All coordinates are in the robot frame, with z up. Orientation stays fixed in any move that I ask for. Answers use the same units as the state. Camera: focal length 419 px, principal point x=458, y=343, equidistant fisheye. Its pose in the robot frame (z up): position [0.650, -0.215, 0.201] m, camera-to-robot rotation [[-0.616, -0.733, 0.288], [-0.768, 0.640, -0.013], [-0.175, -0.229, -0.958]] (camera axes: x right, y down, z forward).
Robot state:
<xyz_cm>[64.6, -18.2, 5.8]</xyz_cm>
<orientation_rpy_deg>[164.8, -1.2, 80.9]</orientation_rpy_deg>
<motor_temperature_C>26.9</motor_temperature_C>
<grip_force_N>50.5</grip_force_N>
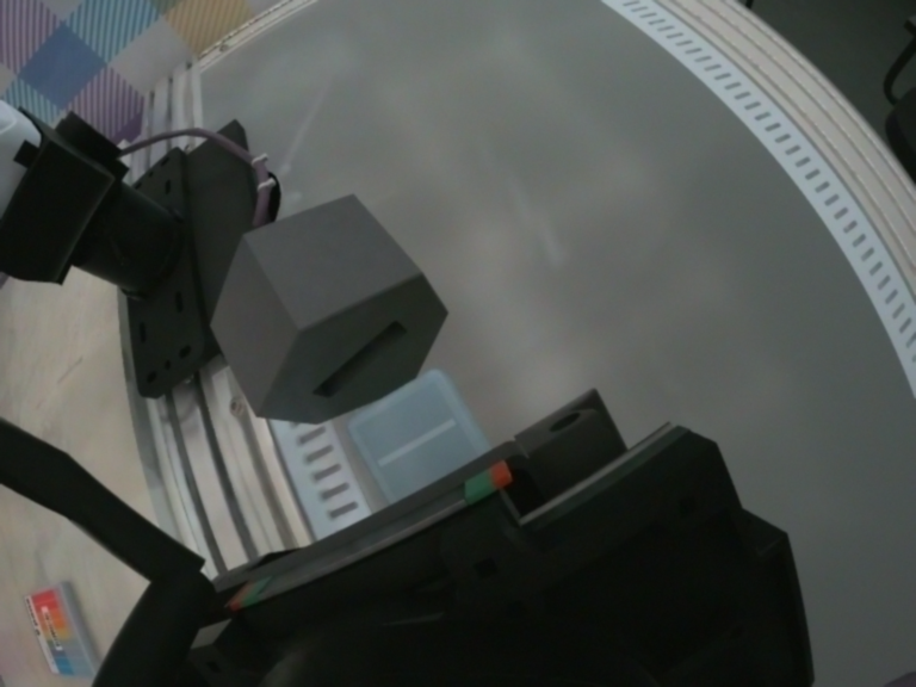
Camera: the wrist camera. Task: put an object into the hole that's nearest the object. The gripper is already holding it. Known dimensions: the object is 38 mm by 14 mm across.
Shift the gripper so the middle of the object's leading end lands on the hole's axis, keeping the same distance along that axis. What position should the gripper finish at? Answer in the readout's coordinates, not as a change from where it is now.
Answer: [64.6, -18.0, 5.8]
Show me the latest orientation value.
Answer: [164.8, -1.2, 80.9]
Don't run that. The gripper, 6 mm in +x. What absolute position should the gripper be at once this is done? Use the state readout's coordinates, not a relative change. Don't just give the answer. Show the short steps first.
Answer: Now at [64.6, -18.2, 5.8]
Move by [0.6, 0.0, 0.0]
x: 64.6 + 0.6 = 65.2
y: -18.2 + 0.0 = -18.2
z: 5.8 + 0.0 = 5.8
Answer: [65.2, -18.2, 5.8]
